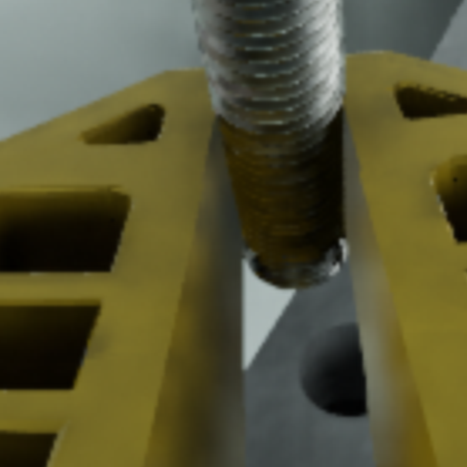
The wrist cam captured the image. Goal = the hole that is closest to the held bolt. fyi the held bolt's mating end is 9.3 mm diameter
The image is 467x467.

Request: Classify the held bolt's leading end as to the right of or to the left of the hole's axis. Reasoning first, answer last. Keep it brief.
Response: Leading end at (297, 247), hole at (352, 369)
Gap along the axis ≈ 15.9 mm
Pushed straight in, it lands at (302, 325)
Its miss has a component of 47.9 px to the left
Scale that way ≈ 10.35 px/mm
Offset = 47.9 / 10.35 = 4.6 mm
So: Left
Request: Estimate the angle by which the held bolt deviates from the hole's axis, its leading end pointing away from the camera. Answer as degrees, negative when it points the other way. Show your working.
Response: Leading end at (297, 247)
30 mm back along its center line: (276, 75)
If it were straight, that would be at (280, 34)
The difference has a component of 38.8 px nearer to the camera
At about 11.02 px/mm, that's 38.8 / 11.02 = 3.5 mm
Its back end leans asin(3.5 / 30) = 7° that way, so its leading end points further from the camera
So: +7
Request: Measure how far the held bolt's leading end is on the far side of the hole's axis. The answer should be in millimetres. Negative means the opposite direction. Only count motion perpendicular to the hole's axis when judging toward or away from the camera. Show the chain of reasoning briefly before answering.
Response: Leading end at (297, 247), hole at (352, 369)
Gap along the axis ≈ 15.9 mm
Pushed straight in, it lands at (302, 325)
Its miss has a component of 46.8 px further from the camera
Scale that way ≈ 8.84 px/mm
Offset = 46.8 / 8.84 = 5.3 mm
So: +5.3
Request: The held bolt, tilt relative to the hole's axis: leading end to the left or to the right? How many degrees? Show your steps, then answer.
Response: Leading end at (297, 247)
30 mm back along its center line: (276, 75)
If it were straight, that would be at (280, 34)
The difference has a component of 5.4 px to the left
At about 14.54 px/mm, that's 5.4 / 14.54 = 0.4 mm
Its back end leans asin(0.4 / 30) = 1° that way, so its leading end points to the right
So: Right, 1°
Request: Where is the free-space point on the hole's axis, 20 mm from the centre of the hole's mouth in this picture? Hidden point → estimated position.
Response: (352, 274)
